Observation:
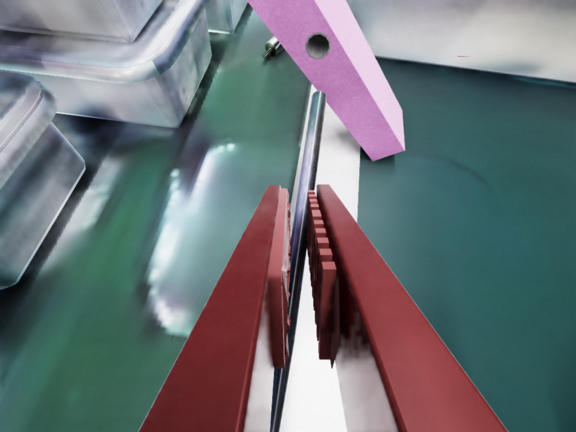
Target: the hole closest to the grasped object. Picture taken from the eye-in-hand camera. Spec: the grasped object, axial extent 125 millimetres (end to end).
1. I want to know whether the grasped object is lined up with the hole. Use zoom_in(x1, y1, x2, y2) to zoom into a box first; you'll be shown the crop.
zoom_in(240, 20, 400, 180)
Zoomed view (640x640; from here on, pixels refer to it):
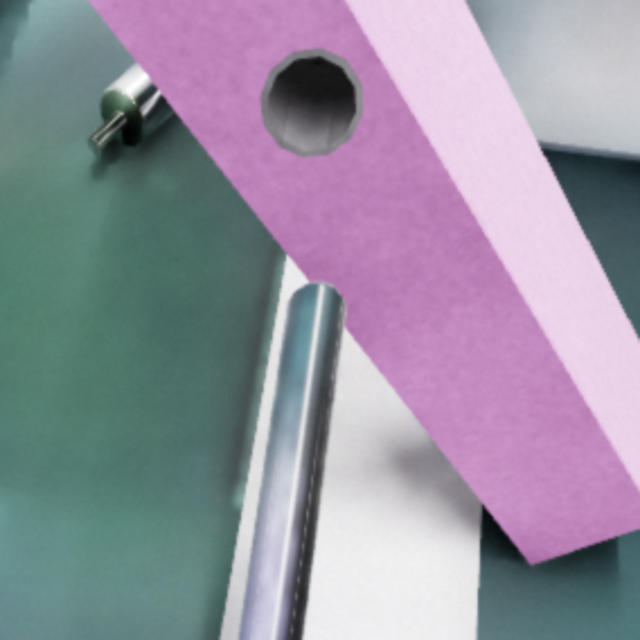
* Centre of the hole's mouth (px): (311, 105)
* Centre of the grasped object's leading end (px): (318, 296)
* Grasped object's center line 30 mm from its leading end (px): (278, 582)
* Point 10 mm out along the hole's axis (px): (302, 167)
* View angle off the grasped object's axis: 50°
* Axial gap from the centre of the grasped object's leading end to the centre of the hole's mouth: 23.4 mm
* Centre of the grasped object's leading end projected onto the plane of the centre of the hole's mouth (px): (338, 143)
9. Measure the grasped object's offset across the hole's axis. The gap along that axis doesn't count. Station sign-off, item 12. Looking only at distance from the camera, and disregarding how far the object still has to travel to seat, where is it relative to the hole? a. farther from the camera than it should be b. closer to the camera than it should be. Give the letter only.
a
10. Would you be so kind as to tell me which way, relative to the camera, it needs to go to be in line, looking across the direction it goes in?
Toward the camera
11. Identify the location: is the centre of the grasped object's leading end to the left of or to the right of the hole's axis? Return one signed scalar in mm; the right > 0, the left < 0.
+3.3
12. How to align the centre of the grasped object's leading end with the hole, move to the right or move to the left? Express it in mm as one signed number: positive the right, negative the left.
-3.3
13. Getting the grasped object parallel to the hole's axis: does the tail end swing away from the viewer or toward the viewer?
Toward
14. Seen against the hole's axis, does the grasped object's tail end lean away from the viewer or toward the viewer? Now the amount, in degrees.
Away, 12°
